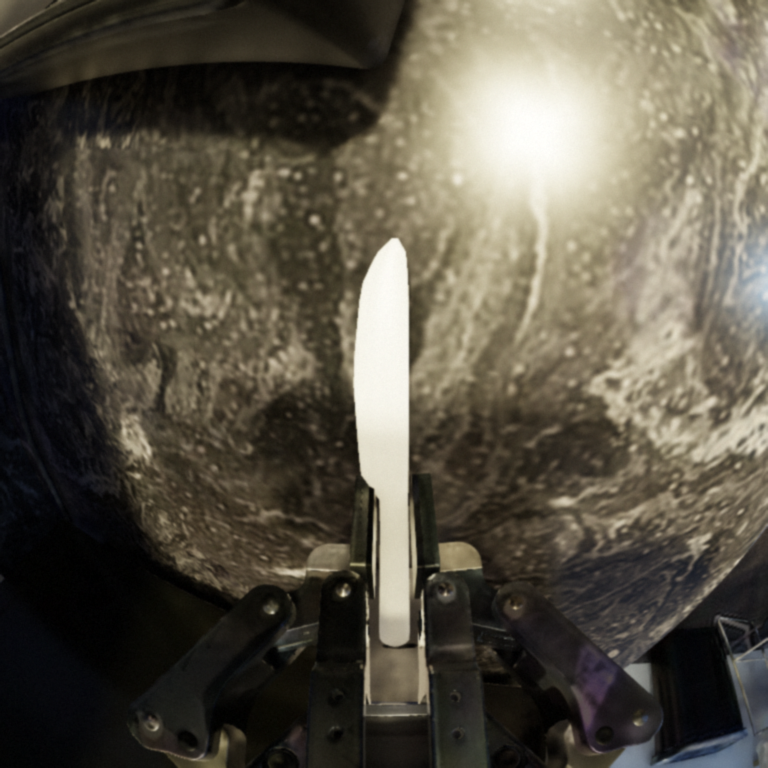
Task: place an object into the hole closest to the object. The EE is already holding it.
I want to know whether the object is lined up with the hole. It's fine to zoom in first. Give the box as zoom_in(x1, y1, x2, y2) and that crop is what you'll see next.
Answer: zoom_in(340, 580, 440, 680)
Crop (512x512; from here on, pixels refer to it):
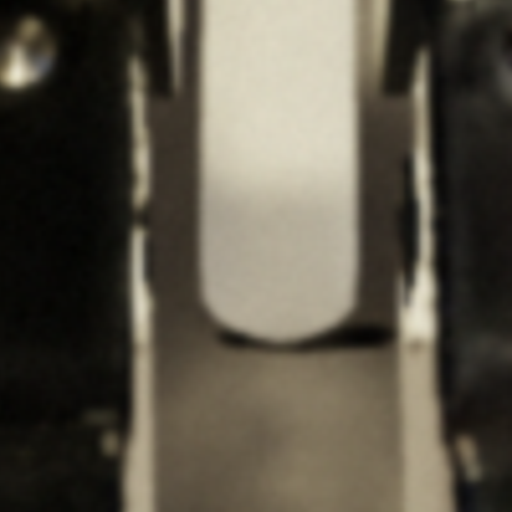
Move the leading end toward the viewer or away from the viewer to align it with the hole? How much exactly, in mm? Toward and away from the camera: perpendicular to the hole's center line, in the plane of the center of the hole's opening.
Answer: toward, 0.5 mm
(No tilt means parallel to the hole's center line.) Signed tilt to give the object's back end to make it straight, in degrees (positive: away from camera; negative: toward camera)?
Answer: -10°
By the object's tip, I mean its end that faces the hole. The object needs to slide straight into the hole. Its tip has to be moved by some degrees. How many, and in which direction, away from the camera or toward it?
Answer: 10 degrees, away from the camera.
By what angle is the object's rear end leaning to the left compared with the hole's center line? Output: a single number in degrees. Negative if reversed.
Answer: -5
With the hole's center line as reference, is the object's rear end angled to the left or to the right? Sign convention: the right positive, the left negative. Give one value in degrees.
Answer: 5
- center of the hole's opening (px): (306, 339)
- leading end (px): (280, 334)
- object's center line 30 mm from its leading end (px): (271, 111)
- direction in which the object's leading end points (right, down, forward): [0.04, 0.96, 0.26]
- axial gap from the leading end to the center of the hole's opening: 0.8 mm
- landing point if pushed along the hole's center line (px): (281, 338)
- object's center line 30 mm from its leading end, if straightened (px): (247, 170)
